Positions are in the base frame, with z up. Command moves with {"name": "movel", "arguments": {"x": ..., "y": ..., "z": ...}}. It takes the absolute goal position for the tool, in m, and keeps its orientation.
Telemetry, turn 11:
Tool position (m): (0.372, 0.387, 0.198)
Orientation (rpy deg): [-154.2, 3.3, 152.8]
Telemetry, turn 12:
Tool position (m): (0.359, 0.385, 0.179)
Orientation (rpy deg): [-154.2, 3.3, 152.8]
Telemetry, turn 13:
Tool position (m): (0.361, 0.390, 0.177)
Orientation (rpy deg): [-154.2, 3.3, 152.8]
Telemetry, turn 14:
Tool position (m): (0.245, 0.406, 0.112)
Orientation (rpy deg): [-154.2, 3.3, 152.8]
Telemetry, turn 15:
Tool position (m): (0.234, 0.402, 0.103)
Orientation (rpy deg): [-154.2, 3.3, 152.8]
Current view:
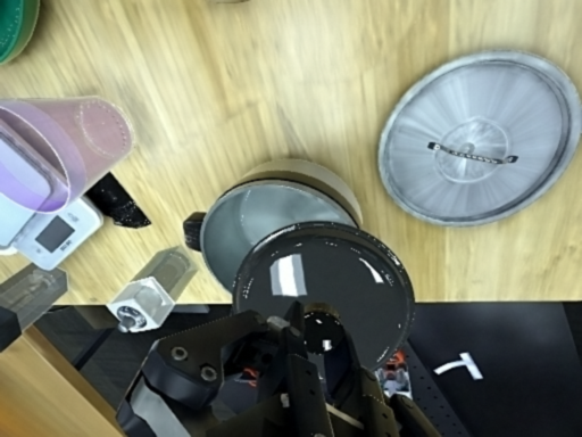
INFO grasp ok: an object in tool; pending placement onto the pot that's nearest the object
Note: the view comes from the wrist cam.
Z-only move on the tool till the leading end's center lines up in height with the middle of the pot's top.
{"name": "movel", "arguments": {"x": 0.234, "y": 0.402, "z": 0.081}}

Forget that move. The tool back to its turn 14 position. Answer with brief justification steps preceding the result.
Now at (0.234, 0.402, 0.103)
Move by (0.011, 0.004, 0.009)
x: 0.234 + 0.011 = 0.245
y: 0.402 + 0.004 = 0.406
z: 0.103 + 0.009 = 0.112
=> {"name": "movel", "arguments": {"x": 0.245, "y": 0.406, "z": 0.112}}

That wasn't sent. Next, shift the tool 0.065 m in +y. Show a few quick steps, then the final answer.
Now at (0.234, 0.402, 0.103)
Move by (0.000, 0.065, 0.000)
x: 0.234 + 0.000 = 0.234
y: 0.402 + 0.065 = 0.467
z: 0.103 + 0.000 = 0.103
=> {"name": "movel", "arguments": {"x": 0.234, "y": 0.467, "z": 0.103}}
